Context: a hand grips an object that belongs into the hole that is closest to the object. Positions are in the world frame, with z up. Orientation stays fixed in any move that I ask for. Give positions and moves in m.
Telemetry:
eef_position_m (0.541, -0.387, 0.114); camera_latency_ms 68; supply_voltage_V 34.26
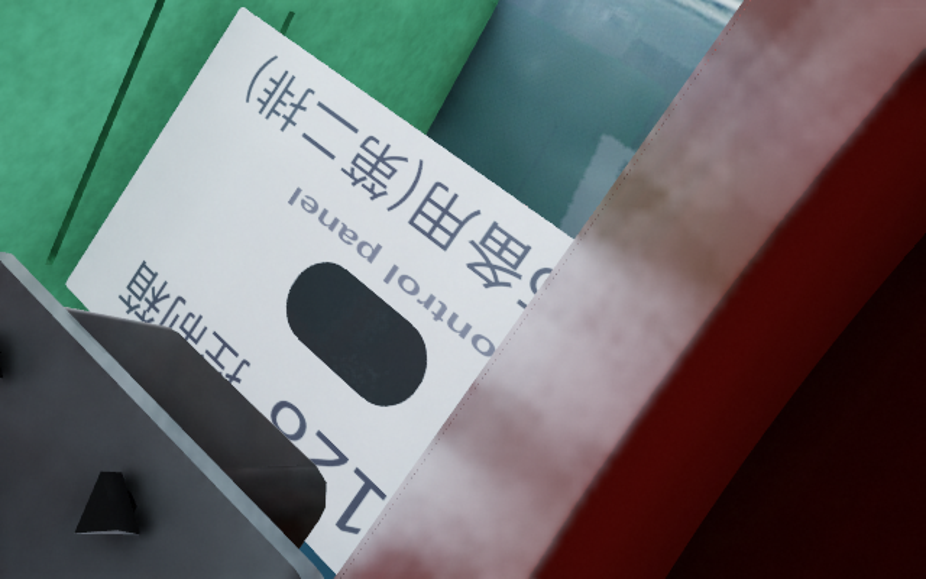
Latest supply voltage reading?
34.26 V
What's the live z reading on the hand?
0.114 m
